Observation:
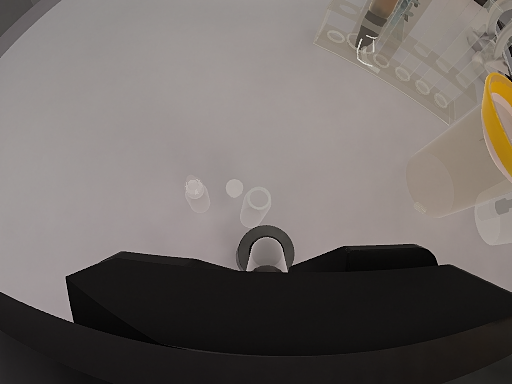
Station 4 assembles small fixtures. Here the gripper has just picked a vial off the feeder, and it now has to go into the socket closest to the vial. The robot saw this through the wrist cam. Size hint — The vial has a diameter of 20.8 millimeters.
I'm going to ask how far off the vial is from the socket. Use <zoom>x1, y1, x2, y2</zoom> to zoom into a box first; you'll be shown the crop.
<zoom>200, 200, 300, 300</zoom>
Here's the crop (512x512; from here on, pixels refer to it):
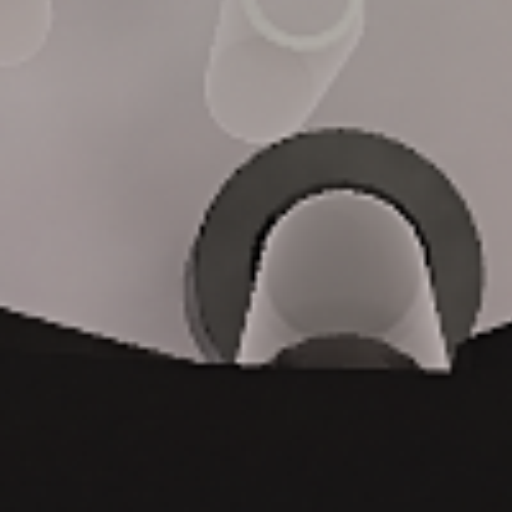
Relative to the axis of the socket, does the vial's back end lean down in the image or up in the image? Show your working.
Leading end at (342, 267)
30 mm back along its center line: (341, 339)
If it were straight, that would be at (383, 248)
The difference has a component of 90.0 px down in the image
At about 9.2 px/mm, that's 90.0 / 9.2 = 9.8 mm
Its back end leans asin(9.8 / 30) = 19° that way, so its leading end points up in the image
=> down
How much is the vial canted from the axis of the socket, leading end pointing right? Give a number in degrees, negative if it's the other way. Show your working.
Leading end at (342, 267)
30 mm back along its center line: (341, 339)
If it were straight, that would be at (383, 248)
The difference has a component of 39.2 px left
At about 9.18 px/mm, that's 39.2 / 9.18 = 4.3 mm
Its back end leans asin(4.3 / 30) = 8° that way, so its leading end points right
=> +8
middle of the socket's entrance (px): (341, 272)
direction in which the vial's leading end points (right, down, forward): [0.04, -0.03, 1.00]
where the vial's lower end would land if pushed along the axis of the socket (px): (338, 269)
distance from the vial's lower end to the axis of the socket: 0.6 mm
